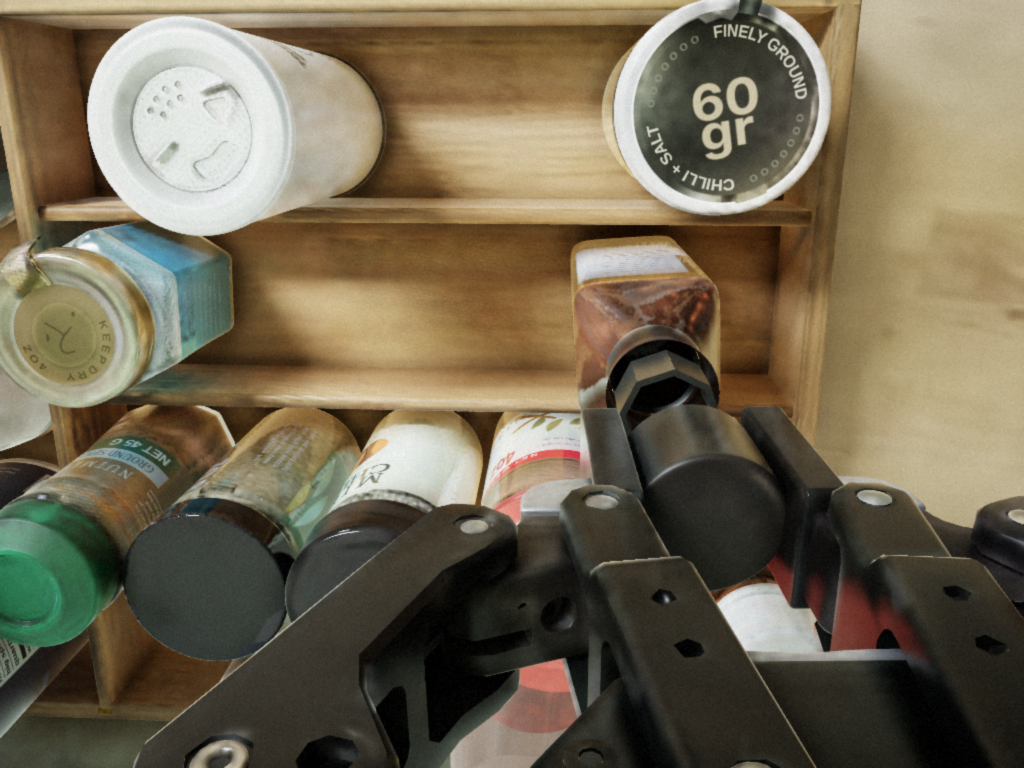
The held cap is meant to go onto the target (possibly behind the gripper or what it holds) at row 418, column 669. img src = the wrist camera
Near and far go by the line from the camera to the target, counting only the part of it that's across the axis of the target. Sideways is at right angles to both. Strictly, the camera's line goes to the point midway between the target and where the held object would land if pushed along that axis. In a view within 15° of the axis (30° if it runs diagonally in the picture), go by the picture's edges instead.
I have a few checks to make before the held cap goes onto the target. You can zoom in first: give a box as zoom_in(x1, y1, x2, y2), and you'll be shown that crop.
zoom_in(490, 340, 770, 620)
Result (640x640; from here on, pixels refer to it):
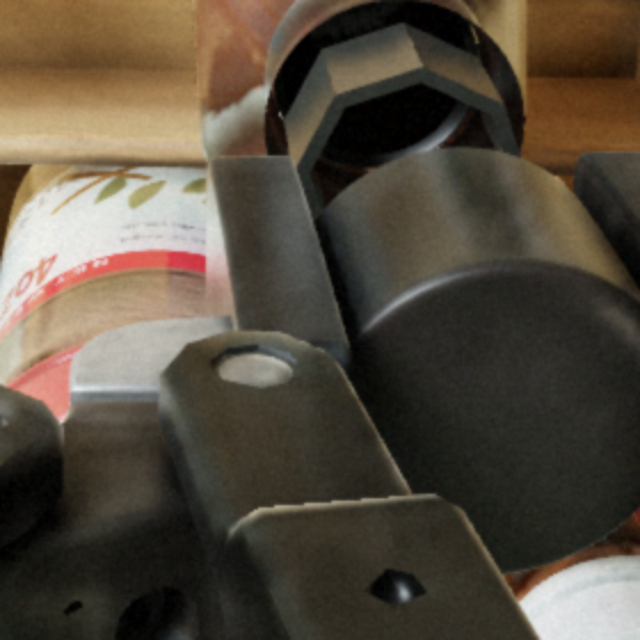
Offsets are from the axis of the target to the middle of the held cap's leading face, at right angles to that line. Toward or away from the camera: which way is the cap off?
Away from the camera
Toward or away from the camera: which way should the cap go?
Toward the camera
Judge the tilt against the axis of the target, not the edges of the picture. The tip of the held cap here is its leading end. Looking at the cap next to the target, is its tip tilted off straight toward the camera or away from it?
Its tip is tilted off toward the camera.
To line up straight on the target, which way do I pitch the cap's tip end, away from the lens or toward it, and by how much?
Away from the lens, 7.6°
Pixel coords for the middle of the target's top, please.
(410, 180)
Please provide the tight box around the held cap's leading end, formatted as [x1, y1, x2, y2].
[288, 147, 606, 426]
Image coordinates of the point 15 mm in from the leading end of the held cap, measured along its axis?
(486, 390)
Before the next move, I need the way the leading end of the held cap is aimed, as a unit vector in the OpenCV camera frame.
[-0.01, -0.40, 0.92]
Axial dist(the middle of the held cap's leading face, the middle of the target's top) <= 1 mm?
no
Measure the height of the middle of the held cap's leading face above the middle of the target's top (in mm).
22
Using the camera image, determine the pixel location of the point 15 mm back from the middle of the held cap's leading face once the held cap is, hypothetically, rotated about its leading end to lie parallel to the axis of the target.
(474, 369)
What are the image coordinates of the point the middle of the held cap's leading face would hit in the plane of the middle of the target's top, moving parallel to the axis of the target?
(414, 198)
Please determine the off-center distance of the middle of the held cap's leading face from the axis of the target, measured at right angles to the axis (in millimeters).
2
